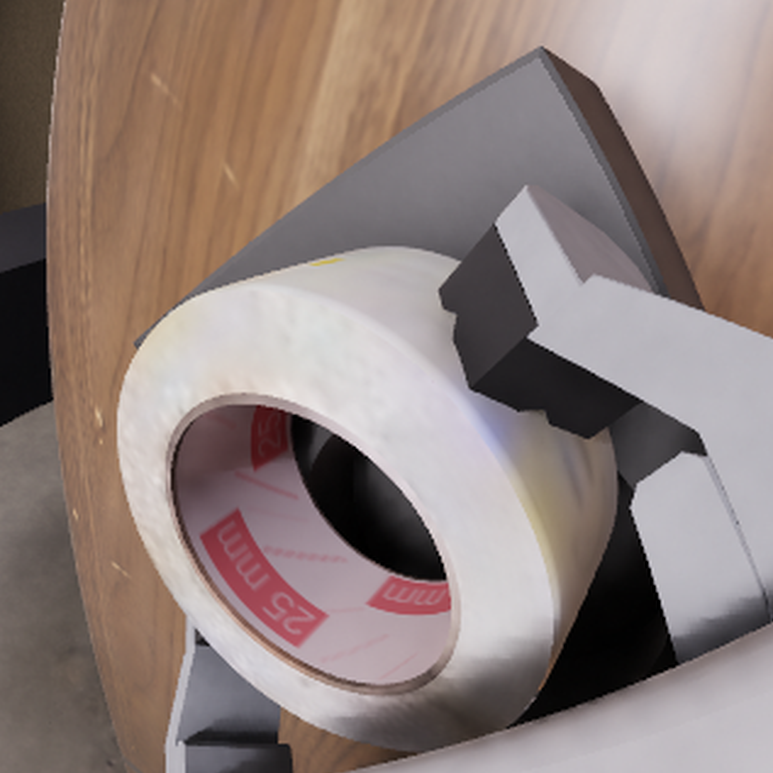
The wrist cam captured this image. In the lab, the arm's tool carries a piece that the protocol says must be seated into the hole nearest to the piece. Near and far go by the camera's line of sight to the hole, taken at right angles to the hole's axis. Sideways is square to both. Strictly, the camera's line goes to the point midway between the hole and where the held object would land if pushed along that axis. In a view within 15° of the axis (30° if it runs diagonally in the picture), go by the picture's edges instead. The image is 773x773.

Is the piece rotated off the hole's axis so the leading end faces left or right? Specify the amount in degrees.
right, 2 degrees

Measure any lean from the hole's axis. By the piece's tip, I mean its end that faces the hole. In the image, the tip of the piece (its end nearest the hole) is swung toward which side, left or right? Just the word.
right

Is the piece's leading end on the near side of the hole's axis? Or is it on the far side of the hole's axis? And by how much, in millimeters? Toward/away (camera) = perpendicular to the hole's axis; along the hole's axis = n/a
near side, 13 mm
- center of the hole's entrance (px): x=466, y=582
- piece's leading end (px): x=402, y=464
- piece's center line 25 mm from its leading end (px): x=305, y=548
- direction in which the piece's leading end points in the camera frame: [0.52, -0.41, 0.75]
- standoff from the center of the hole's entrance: 1 mm
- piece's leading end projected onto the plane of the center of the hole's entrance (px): x=406, y=460
